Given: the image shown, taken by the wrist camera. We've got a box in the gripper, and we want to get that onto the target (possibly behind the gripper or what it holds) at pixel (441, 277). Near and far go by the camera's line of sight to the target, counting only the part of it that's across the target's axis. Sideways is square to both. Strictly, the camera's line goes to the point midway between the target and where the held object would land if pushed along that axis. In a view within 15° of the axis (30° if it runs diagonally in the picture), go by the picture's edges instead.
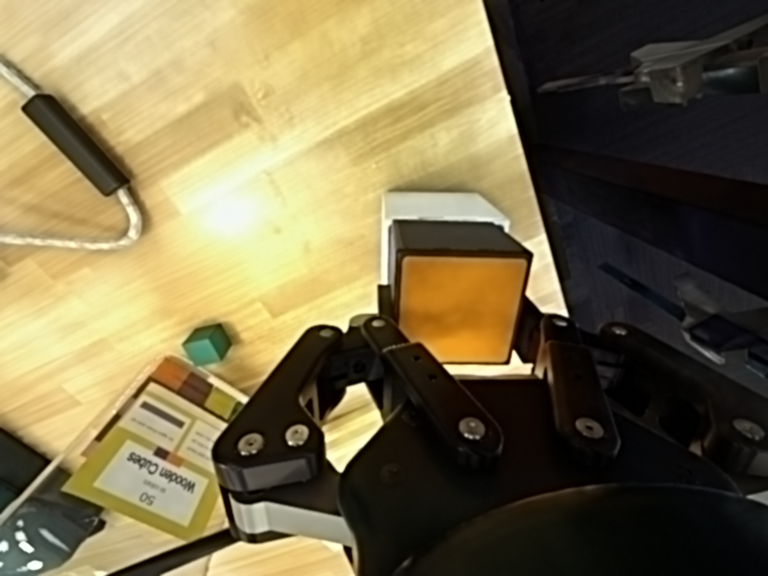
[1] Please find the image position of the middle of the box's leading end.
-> (437, 267)
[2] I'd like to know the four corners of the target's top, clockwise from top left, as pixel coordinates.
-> (383, 218), (511, 219), (491, 326), (381, 326)
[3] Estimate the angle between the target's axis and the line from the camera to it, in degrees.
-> 27°
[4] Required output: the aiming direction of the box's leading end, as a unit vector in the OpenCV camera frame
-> [-0.01, -0.41, 0.91]
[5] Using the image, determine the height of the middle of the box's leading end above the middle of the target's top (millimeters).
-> 10 mm
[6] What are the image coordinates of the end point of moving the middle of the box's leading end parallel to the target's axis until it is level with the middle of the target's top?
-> (435, 260)
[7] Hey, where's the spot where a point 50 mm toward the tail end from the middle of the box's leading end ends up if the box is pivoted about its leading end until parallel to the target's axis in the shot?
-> (455, 314)
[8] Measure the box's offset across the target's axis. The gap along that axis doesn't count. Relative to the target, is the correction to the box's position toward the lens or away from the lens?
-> Away from the lens
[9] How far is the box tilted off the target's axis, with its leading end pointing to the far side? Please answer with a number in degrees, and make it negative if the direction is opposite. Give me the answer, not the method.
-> 3
